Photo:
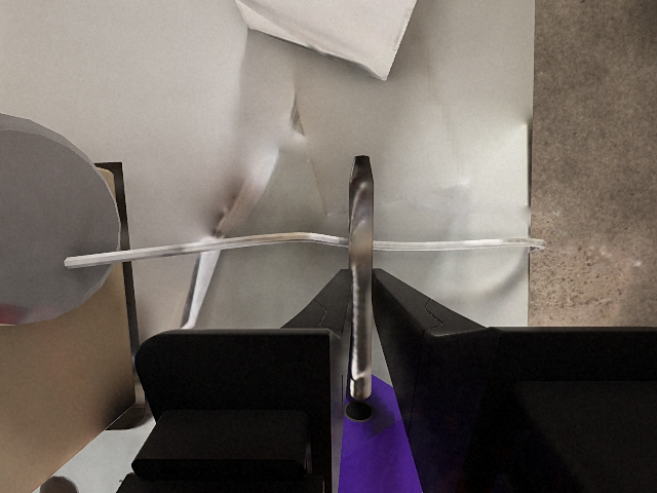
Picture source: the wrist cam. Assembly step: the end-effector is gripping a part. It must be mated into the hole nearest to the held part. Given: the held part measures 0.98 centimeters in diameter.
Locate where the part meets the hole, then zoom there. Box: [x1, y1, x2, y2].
[280, 300, 420, 440]
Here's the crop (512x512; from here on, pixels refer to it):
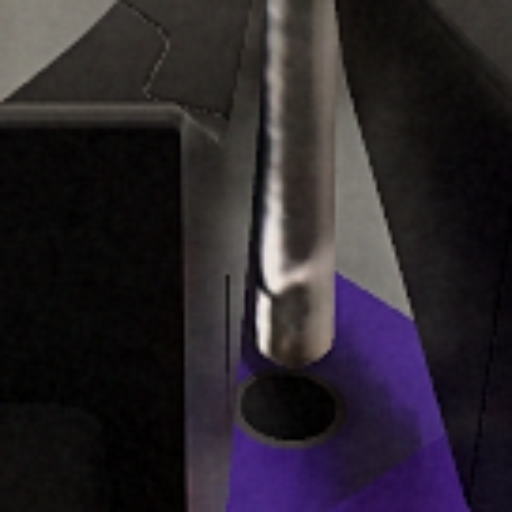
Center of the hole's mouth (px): (287, 405)

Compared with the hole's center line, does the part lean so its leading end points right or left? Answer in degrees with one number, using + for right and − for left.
-1
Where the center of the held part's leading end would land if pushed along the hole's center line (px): (290, 369)
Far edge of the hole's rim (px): (287, 374)
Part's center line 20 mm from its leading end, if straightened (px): (288, 188)
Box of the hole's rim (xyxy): [239, 374, 336, 440]
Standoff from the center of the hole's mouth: 2 mm
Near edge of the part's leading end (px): (291, 376)
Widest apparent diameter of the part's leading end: 75 px
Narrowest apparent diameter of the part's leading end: 49 px
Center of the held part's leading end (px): (290, 350)

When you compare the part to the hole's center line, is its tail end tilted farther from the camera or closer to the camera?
Closer

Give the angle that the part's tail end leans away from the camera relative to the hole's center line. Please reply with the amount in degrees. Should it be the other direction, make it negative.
-2
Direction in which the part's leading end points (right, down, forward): [0.01, 0.99, 0.11]

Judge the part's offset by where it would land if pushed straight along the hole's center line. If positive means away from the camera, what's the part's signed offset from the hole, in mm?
+6 mm
